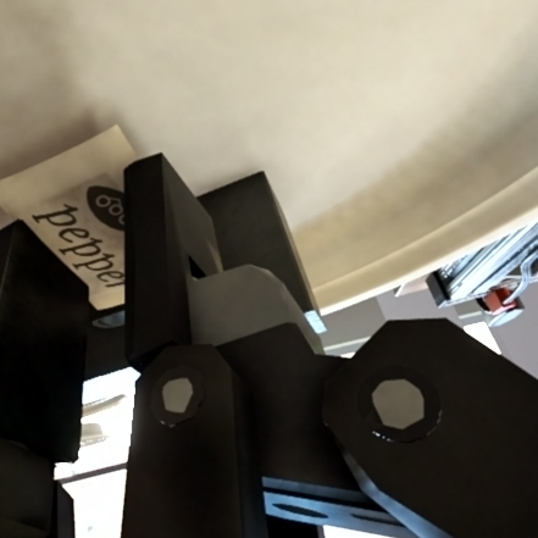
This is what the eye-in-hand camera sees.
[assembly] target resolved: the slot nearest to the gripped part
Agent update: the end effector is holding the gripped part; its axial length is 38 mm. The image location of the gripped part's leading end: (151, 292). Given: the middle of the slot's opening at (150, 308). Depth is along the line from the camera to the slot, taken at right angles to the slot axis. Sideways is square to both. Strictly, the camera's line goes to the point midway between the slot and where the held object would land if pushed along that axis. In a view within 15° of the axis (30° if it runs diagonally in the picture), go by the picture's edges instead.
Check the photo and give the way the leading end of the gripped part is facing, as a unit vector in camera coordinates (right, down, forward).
[0.44, 0.64, 0.63]
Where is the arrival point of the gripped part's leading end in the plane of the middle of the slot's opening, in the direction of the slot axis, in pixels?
(166, 300)
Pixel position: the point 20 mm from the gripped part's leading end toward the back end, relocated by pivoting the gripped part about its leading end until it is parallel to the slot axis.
(106, 268)
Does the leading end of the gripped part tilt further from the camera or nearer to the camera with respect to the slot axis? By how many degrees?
nearer, 16.6 degrees
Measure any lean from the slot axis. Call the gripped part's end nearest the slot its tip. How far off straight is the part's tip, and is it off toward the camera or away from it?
16.6°, toward the camera
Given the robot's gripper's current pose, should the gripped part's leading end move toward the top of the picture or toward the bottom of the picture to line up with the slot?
down
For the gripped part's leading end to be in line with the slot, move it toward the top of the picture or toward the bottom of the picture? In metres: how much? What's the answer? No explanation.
down, 0.0032 m
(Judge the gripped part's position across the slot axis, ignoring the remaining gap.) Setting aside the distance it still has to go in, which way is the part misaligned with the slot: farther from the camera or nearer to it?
Nearer
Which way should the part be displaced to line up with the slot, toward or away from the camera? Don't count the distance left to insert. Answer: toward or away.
away
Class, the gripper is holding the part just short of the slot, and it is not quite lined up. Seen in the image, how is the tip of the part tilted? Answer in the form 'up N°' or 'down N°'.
down 17.1°
